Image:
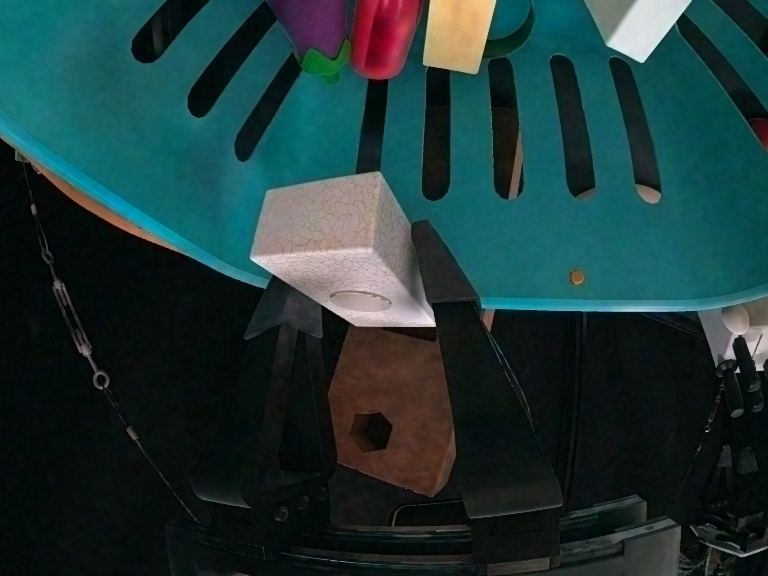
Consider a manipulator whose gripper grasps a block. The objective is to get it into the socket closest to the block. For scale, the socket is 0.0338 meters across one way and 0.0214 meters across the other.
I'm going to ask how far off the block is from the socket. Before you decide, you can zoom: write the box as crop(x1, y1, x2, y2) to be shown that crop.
crop(250, 170, 480, 400)
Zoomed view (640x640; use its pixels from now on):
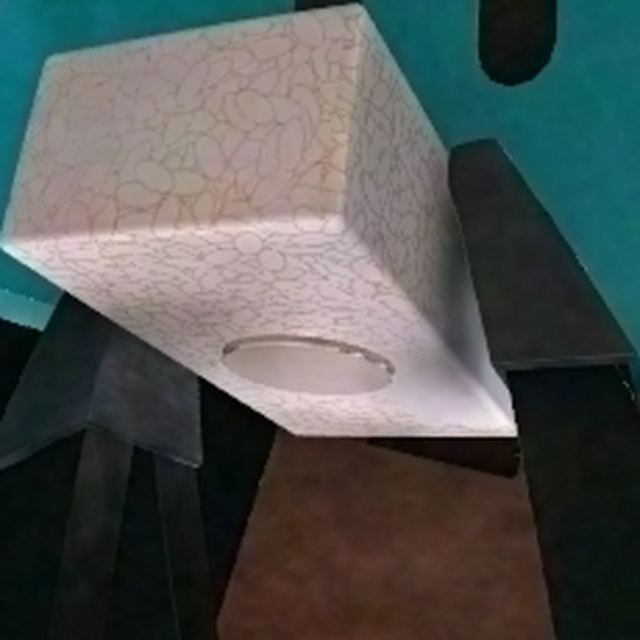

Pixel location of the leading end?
(409, 366)

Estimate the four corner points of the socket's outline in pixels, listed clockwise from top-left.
(361, 315), (549, 351), (515, 479), (324, 433)

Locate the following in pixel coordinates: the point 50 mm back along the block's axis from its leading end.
(258, 214)

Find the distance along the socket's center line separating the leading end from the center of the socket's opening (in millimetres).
24 mm

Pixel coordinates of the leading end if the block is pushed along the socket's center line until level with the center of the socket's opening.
(453, 409)

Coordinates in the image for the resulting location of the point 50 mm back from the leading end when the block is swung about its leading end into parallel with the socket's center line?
(256, 216)

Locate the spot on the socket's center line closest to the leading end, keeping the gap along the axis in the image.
(388, 348)

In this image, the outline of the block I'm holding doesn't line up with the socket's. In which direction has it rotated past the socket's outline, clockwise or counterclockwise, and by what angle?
Counterclockwise, 12.3°.

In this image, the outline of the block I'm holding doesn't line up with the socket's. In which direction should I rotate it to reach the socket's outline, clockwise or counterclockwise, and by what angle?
Clockwise, 12.3°.

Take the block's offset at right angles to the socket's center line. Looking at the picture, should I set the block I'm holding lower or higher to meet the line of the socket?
higher

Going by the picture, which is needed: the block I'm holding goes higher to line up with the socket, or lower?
higher

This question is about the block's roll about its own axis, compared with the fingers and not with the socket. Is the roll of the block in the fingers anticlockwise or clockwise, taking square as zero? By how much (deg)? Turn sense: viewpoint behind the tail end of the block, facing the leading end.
clockwise, 9.4 degrees
